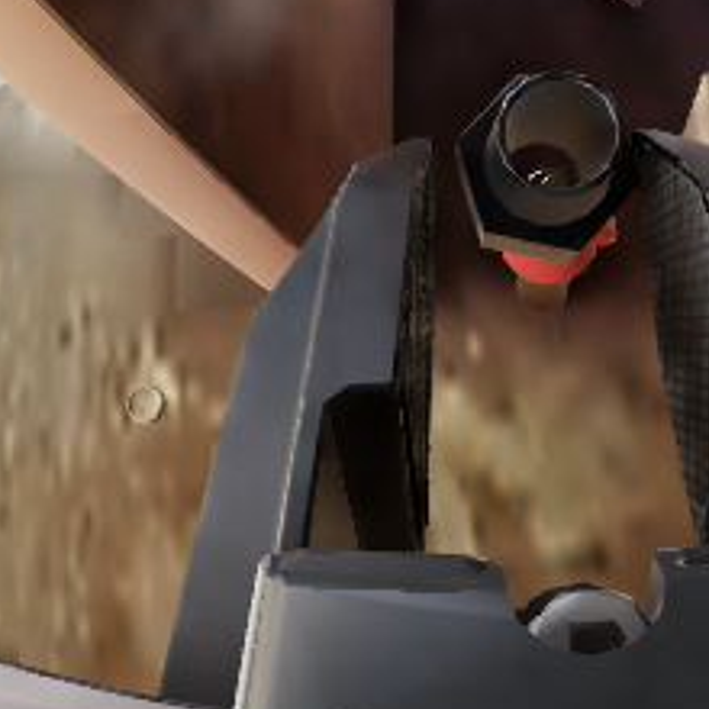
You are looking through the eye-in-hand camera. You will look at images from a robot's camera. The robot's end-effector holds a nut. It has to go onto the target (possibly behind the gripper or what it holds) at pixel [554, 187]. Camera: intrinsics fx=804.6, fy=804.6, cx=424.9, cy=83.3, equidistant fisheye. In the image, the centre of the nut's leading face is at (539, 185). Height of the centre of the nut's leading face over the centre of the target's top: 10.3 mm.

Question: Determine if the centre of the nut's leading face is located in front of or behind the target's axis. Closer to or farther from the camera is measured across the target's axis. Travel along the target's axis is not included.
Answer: In front
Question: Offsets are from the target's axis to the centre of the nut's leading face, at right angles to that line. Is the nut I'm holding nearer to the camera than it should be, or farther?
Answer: It's nearer than it should be.
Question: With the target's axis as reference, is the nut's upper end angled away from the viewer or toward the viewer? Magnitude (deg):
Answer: 14 deg toward
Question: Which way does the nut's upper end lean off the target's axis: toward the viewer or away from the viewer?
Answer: Toward
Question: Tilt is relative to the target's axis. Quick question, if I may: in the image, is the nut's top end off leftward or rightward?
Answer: It is off 4° rightward.
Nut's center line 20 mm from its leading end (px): (552, 153)
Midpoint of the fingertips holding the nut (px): (547, 122)
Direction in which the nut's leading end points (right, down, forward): [0.05, 0.32, 0.95]
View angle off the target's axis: 25 deg
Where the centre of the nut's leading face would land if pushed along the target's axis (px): (537, 213)
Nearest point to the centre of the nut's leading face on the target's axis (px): (557, 158)
